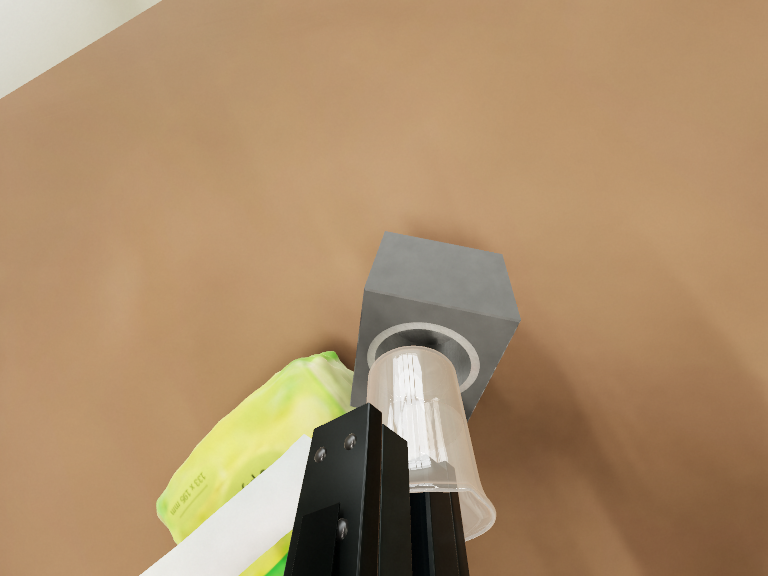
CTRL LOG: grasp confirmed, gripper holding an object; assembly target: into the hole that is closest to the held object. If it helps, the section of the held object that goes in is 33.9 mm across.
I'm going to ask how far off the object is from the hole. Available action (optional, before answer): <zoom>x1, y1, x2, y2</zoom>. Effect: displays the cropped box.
<zoom>290, 280, 540, 530</zoom>
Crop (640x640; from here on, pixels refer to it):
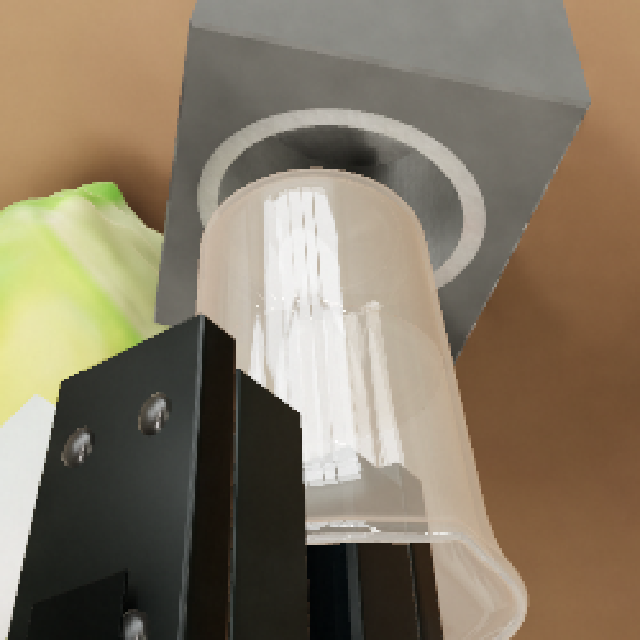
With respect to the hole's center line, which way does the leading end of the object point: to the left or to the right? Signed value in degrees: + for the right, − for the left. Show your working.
Leading end at [310, 235]
30 mm back along its center line: [325, 426]
If it were straight, that would be at [288, 424]
The difference has a component of 36.9 px to the right
At about 8.12 px/mm, that's 36.9 / 8.12 = 4.5 mm
Its back end leans asin(4.5 / 30) = 9° that way, so its leading end points to the left
So: -9
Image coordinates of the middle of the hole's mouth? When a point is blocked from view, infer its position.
[337, 217]
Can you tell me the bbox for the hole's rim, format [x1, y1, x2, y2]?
[217, 125, 463, 294]
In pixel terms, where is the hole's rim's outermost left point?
[216, 201]
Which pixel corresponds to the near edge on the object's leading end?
[317, 161]
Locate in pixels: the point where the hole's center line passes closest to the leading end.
[336, 235]
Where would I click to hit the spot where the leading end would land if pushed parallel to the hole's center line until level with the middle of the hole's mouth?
[312, 217]
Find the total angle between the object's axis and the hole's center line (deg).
9
